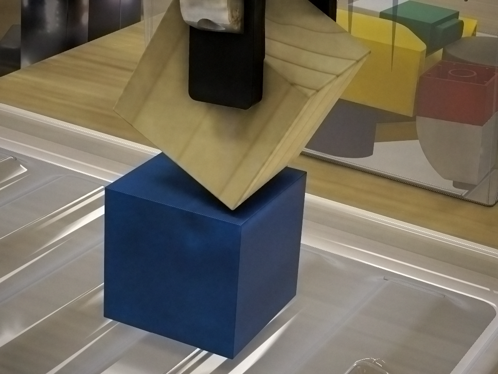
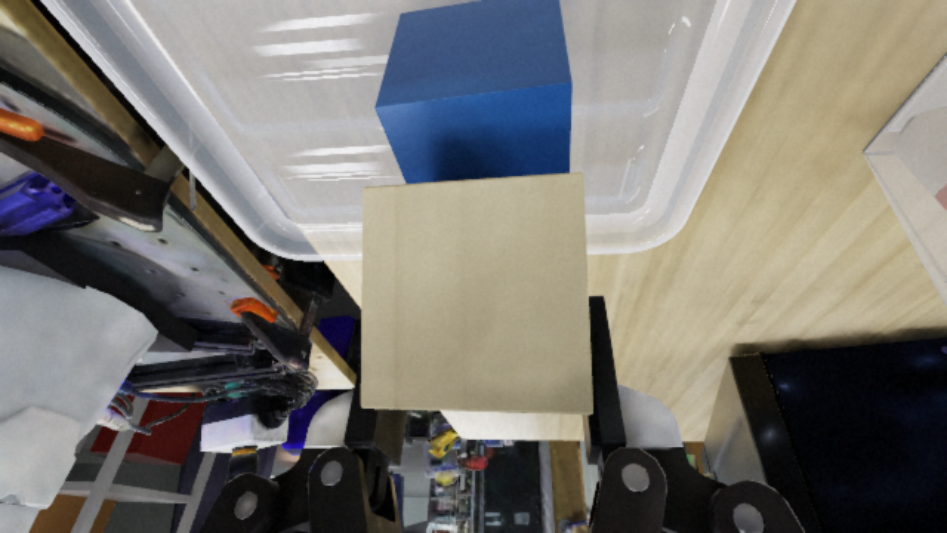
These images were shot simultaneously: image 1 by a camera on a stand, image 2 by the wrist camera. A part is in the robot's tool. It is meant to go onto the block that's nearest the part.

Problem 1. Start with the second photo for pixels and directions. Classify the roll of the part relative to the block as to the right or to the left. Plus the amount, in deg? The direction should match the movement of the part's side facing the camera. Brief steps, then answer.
Across its leading end, its midline runs from (400, 210) to (576, 200)
Matched to the block, that would run from (400, 210) to (576, 200)
So it's rolled about 0°
Answer: 0°

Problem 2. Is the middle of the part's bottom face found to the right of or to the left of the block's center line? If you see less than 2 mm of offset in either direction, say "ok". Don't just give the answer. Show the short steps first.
Leading end at (484, 205), block at (484, 170)
Gap along the axis ≈ 15.9 mm
Pushed straight on, it lands at (486, 166)
Its miss has a component of 2.0 px to the right
Scale that way ≈ 3.26 px/mm
Offset = 2.0 / 3.26 = 0.6 mm
Answer: ok

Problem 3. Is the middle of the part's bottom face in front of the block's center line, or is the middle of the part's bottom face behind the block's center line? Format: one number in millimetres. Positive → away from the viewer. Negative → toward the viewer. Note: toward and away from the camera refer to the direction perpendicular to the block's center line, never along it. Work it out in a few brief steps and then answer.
The second photo: leading end at (484, 205), block at (484, 170)
The first photo: leading end at (208, 134), block at (208, 178)
Let g be the gap along the axis, d the offset away from the second photo's camera, and s the offset to the right in the second photo
s ≈ 0.6 mm
In the second photo it looks 9.9 mm out along the axis: 0.69 g + 0.73 d = 9.9
In the first photo it looks 15.1 mm out along the axis: 0.91 g - 0.25 d + 0.32 s = 15.1
Solving: g = 16.0 mm, d = -1.5 mm
Answer: -1.5

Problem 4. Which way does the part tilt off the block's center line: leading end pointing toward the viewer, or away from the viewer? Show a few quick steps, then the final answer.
If it were straight, the part would be seen about 48° from end-on
It's seen about 76° from end-on
Its rear end leans 76 - 48 = 28° away from the viewer, so its leading end points toward the viewer
Answer: toward

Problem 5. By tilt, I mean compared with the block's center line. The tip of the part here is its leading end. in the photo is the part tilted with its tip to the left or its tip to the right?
left

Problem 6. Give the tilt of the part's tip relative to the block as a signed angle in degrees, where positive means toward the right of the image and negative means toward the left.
-3°
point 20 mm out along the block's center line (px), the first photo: (211, 125)
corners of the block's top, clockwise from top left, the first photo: (103, 187), (180, 139), (308, 171), (241, 225)
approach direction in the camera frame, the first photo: [-0.06, 0.91, 0.41]
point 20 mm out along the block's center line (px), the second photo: (482, 220)
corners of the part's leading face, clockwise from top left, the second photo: (361, 186), (583, 170), (571, 219), (425, 227)
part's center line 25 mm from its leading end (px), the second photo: (486, 294)
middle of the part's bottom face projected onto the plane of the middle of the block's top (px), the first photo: (206, 177)

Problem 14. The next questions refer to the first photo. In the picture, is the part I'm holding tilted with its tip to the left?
Yes

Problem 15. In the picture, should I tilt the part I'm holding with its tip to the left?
No

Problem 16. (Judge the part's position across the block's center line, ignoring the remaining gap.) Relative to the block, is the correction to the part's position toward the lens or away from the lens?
Toward the lens

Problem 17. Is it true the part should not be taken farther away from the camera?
Yes
